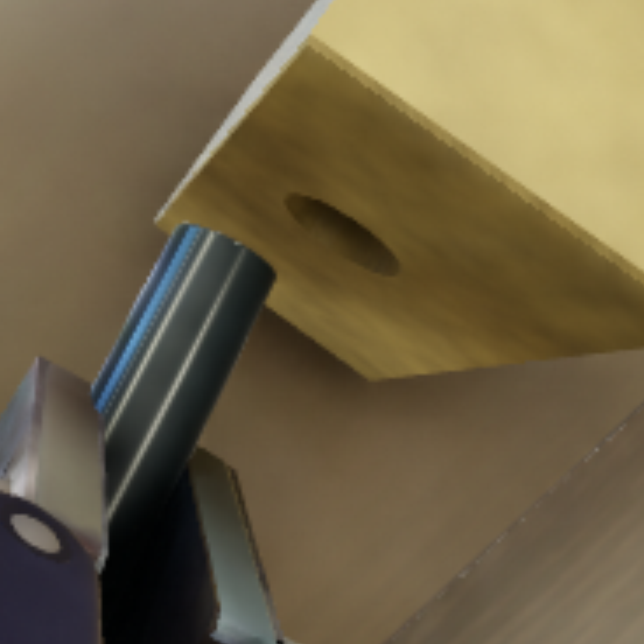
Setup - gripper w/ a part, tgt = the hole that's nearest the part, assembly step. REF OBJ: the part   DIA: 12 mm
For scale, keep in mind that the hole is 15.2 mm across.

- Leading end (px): (226, 251)
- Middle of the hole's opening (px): (341, 235)
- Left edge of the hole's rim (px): (284, 196)
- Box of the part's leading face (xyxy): [176, 222, 277, 279]
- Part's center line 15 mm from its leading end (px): (162, 379)
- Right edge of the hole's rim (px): (399, 274)
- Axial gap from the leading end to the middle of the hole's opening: 1.0 cm
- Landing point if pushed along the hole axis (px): (277, 176)
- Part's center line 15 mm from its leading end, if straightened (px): (145, 369)
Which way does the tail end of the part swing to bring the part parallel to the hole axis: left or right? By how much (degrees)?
8 degrees left
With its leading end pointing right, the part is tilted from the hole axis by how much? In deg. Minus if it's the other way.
-8
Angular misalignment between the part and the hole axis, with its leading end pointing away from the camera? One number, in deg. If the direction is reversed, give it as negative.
+2
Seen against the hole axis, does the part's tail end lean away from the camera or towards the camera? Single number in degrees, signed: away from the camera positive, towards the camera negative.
-2
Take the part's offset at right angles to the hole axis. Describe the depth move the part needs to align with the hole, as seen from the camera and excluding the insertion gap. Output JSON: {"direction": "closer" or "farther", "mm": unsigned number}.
{"direction": "farther", "mm": 5}
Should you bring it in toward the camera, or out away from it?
Out away from it
